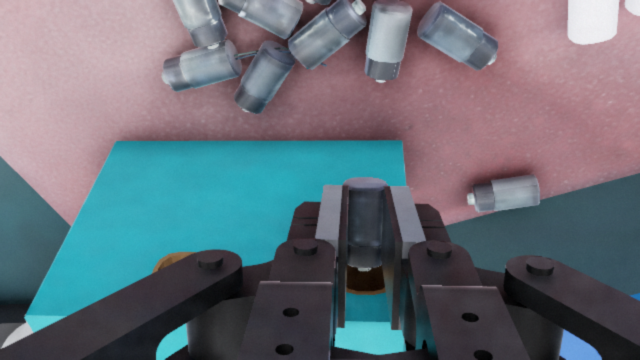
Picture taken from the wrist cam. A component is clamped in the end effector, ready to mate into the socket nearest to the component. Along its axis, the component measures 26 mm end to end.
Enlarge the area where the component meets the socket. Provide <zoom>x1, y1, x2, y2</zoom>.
<zoom>250, 170, 440, 360</zoom>
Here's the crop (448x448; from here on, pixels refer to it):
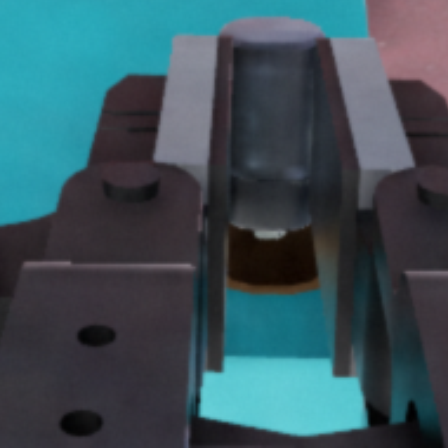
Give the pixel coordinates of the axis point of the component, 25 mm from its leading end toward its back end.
(272, 41)
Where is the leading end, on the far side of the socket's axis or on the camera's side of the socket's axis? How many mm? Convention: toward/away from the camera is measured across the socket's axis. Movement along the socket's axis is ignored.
0 mm
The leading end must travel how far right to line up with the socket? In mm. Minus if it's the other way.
0
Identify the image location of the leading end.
(268, 233)
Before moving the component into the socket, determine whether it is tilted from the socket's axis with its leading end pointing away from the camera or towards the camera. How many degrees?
Towards, 22 deg
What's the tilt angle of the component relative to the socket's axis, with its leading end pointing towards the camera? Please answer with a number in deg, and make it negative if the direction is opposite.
+22
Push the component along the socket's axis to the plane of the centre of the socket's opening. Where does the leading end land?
(268, 246)
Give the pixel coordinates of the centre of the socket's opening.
(271, 244)
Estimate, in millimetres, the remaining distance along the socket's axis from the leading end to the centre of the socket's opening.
3 mm
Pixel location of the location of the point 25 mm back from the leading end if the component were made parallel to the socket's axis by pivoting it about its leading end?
(270, 85)
